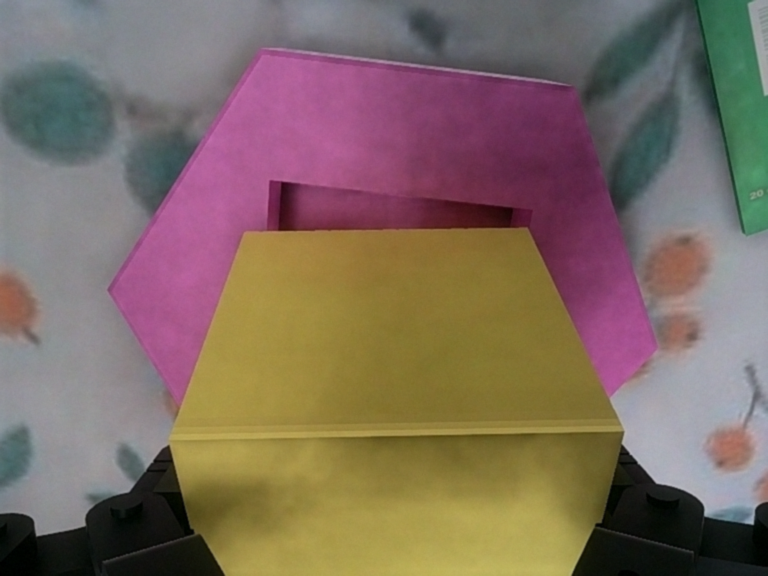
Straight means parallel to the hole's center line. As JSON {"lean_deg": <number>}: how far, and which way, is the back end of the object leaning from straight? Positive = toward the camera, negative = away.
{"lean_deg": -11.9}
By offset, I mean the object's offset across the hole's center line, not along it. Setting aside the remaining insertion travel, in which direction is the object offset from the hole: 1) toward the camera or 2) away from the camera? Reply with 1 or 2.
2
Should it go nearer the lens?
Yes
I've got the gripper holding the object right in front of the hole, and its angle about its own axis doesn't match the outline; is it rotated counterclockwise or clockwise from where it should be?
It's rotated 7.2° counterclockwise from where it should be.
